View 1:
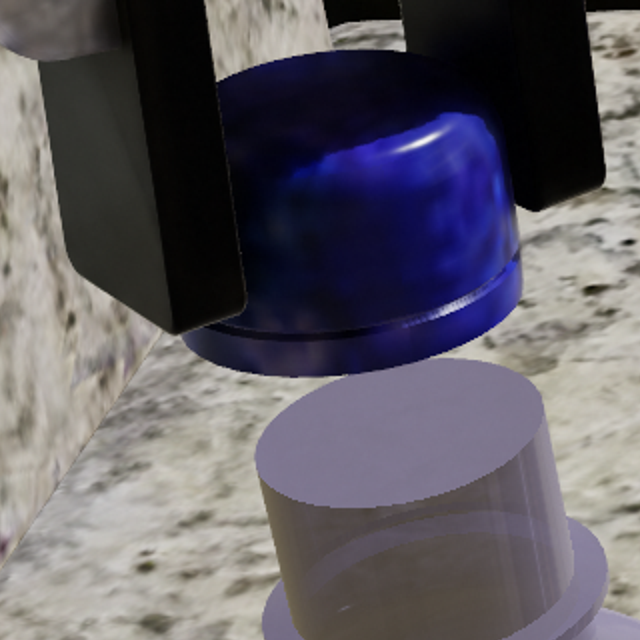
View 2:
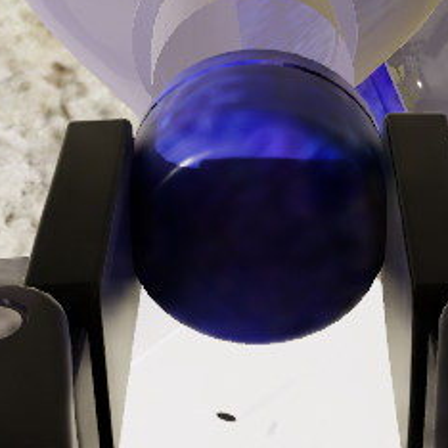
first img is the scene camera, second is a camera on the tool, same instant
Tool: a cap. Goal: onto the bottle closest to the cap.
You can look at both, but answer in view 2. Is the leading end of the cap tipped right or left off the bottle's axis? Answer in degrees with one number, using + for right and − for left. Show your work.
Leading end at (257, 163)
10 mm back along its center line: (255, 205)
If it were straight, that would be at (263, 203)
The difference has a component of 8.3 px left
At about 8.67 px/mm, that's 8.3 / 8.67 = 1.0 mm
Its rear end leans asin(1.0 / 10) = 6° that way, so its leading end points right
=> 6

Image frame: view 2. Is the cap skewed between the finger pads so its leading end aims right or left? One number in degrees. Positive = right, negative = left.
1

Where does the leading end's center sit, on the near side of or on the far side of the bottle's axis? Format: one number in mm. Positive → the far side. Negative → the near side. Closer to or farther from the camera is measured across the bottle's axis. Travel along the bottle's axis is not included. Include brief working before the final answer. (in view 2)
View 2: leading end at (257, 163), bottle at (253, 89)
View 1: leading end at (351, 303), bottle at (398, 430)
Let g be the gap along the axis, d the offset away from view 2's camera, and s the offset to the right in view 2
s ≈ -1.1 mm
In view 2 it looks 8.9 mm out along the axis: 0.42 g + 0.91 d + 0.01 s = 8.9
In view 1 it looks 11.8 mm out along the axis: 0.88 g + 0.4 d - 0.25 s = 11.8
Solving: g = 10.9 mm, d = 4.7 mm
=> 4.7
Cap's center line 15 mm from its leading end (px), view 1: (328, 145)
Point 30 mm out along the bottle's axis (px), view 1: (329, 127)
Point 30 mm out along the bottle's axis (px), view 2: (274, 204)
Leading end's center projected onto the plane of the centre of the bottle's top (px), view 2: (250, 124)
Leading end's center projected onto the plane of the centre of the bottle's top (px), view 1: (375, 409)
